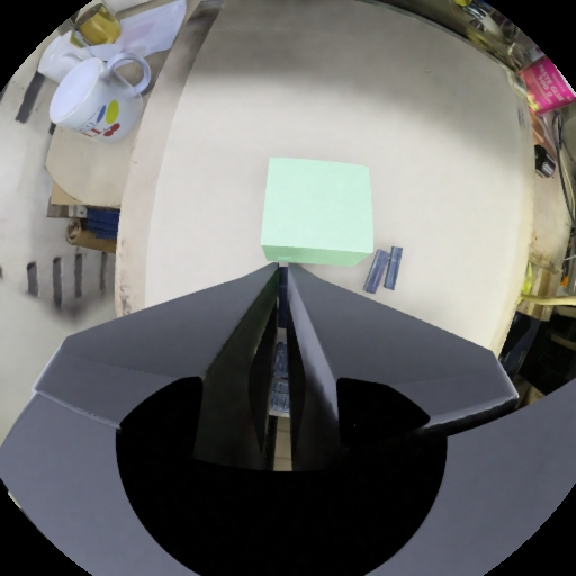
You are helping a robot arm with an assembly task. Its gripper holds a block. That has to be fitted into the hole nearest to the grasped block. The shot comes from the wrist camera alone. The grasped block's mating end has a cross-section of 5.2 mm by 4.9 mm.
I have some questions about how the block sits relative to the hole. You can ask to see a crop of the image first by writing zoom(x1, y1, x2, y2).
zoom(230, 250, 350, 370)
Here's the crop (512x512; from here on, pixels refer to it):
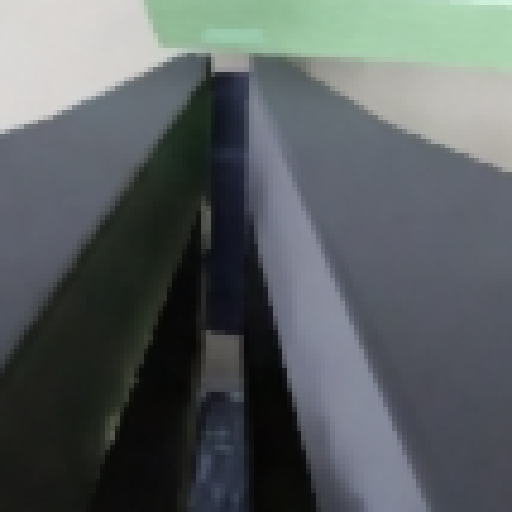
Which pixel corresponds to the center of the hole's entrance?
[233, 36]
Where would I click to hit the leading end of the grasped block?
[230, 77]
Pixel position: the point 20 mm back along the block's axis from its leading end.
[239, 297]
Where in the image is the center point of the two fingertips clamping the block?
[230, 119]
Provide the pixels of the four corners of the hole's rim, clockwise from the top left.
[199, 27], [266, 31], [265, 45], [202, 41]
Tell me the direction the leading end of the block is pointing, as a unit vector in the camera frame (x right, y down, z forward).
[-0.04, -0.99, 0.12]
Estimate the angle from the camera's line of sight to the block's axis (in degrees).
78°
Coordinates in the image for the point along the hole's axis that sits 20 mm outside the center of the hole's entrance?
[219, 261]
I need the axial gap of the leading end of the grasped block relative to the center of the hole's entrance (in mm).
3.2 mm
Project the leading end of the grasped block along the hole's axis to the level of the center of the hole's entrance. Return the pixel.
[232, 43]
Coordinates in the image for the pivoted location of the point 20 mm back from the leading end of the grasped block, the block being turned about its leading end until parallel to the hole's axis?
[216, 297]
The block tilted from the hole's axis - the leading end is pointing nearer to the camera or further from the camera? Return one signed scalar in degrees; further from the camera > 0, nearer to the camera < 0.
1
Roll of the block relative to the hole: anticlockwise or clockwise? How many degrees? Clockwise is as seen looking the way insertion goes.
Hard to tell from this view: probably between 31° clockwise and 9° anticlockwise. A closer look or another angle would help.
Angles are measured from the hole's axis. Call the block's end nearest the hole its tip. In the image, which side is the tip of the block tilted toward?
Left
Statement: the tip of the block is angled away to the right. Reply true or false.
false
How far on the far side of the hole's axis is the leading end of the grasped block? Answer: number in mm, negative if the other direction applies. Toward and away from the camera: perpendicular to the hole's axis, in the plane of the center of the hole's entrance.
2.8
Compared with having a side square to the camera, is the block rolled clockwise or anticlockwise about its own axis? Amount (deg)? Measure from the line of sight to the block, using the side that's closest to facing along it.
Hard to tell from this view: probably between 9° clockwise and 31° anticlockwise. I'd look again from closer, or from another side.
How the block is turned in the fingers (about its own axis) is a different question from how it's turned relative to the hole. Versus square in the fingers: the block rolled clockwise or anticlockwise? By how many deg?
Unclear from this view: probably between 33° clockwise and 6° anticlockwise. A closer look or another angle would help.
